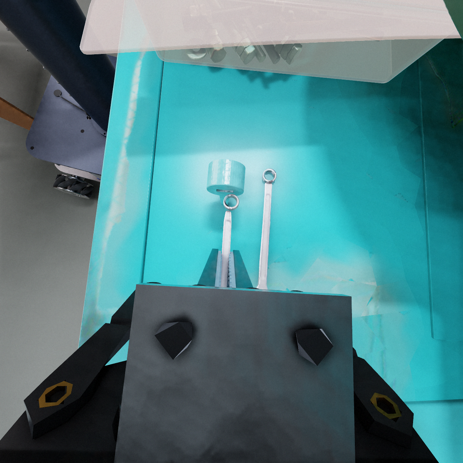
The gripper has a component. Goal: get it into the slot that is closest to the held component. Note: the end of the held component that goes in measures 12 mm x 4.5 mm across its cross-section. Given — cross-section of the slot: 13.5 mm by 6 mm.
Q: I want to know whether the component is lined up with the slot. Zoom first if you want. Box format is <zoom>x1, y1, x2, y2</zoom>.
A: <zoom>190, 170, 290, 270</zoom>
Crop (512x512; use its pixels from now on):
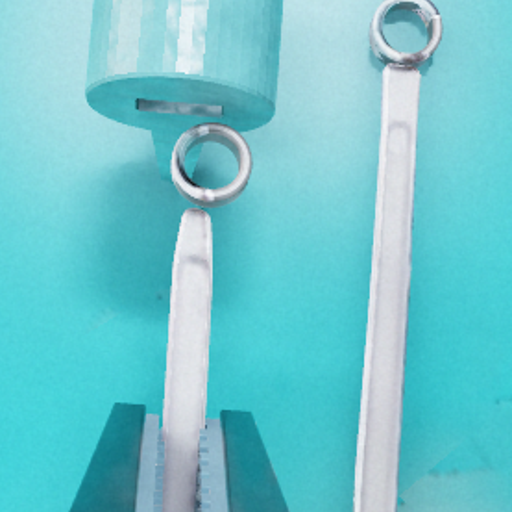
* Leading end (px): (213,126)
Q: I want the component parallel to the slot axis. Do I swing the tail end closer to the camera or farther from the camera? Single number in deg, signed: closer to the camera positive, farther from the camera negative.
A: -5
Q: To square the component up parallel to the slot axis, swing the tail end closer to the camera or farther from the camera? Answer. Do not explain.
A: Farther
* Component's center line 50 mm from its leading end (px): (193,460)
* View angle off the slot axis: 73°
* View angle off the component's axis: 69°
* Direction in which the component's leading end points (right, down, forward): [0.06, -0.98, 0.19]
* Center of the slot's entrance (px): (180,108)
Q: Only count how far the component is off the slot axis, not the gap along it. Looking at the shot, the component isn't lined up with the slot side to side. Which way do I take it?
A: Left
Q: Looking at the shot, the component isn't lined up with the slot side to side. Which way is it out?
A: Right
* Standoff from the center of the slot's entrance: 2.4 mm
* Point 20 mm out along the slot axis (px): (169,238)
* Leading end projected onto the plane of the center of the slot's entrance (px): (215,111)
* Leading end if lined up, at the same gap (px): (178,123)
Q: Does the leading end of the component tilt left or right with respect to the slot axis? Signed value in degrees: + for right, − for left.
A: -1
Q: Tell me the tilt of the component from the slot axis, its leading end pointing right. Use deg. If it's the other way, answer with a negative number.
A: -1
